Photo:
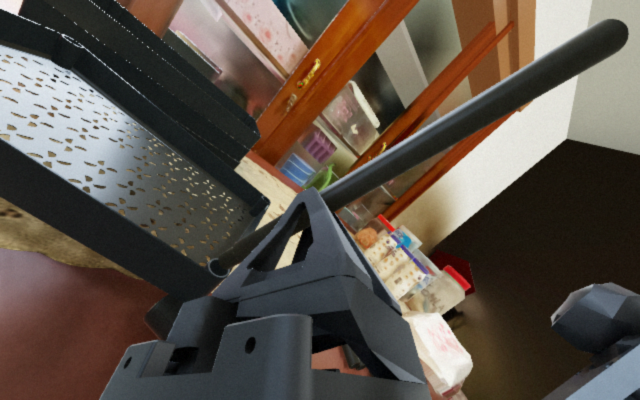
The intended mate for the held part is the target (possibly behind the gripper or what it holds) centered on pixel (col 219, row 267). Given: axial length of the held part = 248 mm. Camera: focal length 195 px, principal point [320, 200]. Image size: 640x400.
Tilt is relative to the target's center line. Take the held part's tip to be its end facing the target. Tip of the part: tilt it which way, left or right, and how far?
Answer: 13° to the right
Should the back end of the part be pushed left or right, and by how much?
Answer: Left, 13°
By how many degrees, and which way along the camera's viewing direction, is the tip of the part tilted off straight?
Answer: 6° away from the camera
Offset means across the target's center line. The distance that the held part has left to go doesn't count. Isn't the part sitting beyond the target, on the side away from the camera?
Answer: Yes
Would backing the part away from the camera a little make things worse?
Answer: Yes
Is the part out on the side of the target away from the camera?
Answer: Yes
